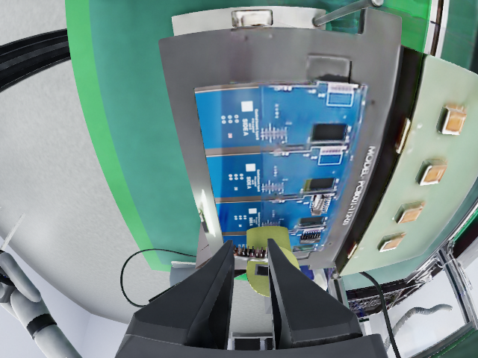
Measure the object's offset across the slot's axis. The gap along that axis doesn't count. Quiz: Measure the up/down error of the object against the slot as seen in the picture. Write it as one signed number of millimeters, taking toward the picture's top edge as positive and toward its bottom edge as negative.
+6 mm
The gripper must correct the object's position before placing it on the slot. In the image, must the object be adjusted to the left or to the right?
To the right
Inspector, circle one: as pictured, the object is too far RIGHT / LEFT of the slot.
Left
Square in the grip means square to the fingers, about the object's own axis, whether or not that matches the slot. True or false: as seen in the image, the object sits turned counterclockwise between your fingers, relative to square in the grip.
False
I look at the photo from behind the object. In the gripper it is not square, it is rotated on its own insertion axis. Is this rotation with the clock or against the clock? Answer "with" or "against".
with
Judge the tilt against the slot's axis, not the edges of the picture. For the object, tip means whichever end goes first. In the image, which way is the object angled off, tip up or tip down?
Tip down
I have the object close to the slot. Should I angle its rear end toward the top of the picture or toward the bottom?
Bottom
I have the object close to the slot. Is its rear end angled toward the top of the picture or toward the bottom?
Top
